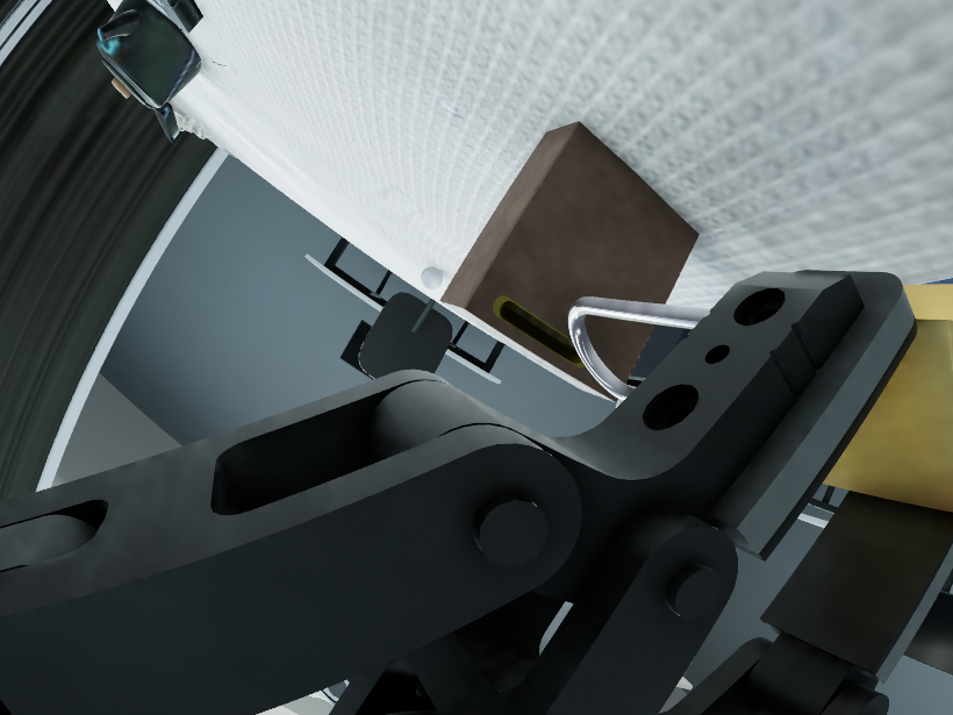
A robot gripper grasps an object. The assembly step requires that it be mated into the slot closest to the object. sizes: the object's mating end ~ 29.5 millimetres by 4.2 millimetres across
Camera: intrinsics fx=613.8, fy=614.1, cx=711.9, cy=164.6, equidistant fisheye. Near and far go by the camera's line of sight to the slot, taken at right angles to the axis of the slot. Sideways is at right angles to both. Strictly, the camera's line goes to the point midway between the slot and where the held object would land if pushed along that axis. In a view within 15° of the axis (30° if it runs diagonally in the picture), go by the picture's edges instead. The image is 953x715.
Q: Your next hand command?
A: Twist the object 31 deg counterclockwise, as seen from its rear end. Then slide it straight in.

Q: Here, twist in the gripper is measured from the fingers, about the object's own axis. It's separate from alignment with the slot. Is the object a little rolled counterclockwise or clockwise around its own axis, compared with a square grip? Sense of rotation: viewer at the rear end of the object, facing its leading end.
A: Clockwise

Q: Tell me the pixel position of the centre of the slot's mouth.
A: (543, 333)

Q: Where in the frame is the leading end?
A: (578, 344)

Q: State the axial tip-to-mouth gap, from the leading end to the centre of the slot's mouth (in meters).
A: 0.021 m

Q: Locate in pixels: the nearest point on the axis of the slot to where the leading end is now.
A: (579, 343)

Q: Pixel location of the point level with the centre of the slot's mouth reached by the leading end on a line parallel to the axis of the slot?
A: (543, 334)
